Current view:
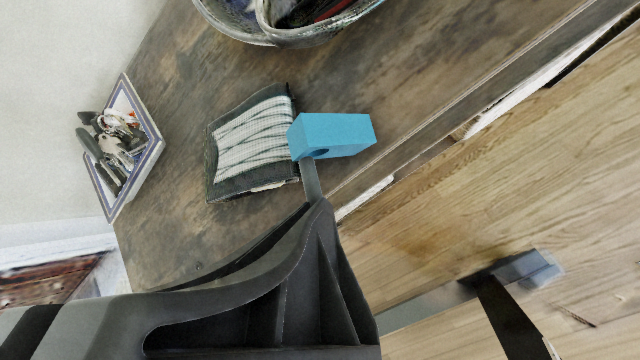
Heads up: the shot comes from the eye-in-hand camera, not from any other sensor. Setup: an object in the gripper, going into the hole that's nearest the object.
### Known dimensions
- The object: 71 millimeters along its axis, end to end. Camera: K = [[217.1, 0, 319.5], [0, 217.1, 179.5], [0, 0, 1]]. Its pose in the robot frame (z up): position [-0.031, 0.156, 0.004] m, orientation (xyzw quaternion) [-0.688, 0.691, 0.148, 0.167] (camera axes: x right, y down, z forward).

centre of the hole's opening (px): (318, 152)
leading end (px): (305, 158)
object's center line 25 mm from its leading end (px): (313, 193)
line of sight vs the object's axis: 75 degrees
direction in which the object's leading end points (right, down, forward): [-0.23, -0.96, 0.14]
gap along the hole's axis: 0 mm
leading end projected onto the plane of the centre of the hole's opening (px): (305, 157)
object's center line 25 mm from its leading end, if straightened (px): (314, 193)
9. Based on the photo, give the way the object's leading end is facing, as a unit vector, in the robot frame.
[0.97, 0.26, 0.00]
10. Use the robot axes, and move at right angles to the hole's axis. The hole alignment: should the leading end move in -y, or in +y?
-y
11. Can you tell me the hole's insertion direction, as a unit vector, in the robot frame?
[0.96, 0.27, 0.00]
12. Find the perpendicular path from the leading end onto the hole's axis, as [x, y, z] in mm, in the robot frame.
[2.6, -9.4, -0.6]
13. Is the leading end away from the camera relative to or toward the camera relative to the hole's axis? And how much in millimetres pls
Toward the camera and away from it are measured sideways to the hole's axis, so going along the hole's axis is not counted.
Can't tell exactly from this view: somewhere between 3 mm toward and 8 mm away. A closer look or another angle would help.
